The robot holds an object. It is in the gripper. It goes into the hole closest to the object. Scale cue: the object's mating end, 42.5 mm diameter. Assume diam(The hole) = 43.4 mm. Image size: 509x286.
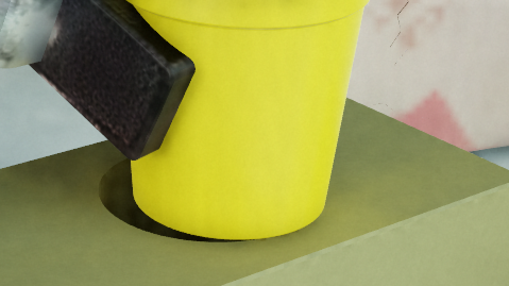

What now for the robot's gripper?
Shift the object 4 mm to the left and 3 mm further from the camera. Then slide it straight in.

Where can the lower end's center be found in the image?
(228, 195)

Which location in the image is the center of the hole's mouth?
(210, 190)

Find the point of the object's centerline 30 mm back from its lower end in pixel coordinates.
(237, 47)

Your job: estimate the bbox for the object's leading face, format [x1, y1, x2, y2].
[132, 156, 325, 240]

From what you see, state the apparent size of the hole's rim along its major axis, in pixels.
225 px

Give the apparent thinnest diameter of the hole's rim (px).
96 px

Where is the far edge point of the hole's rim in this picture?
(212, 145)

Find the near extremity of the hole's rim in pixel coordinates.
(207, 241)

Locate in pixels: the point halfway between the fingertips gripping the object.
(253, 79)

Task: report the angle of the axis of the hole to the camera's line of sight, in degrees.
65°

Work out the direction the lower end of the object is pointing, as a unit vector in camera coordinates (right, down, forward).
[-0.03, 0.89, 0.46]

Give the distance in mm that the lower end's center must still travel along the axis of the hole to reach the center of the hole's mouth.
1 mm

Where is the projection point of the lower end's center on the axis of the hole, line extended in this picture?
(210, 187)

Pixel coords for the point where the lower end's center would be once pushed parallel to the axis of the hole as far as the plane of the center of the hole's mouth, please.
(228, 198)

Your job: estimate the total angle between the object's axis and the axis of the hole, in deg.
1°
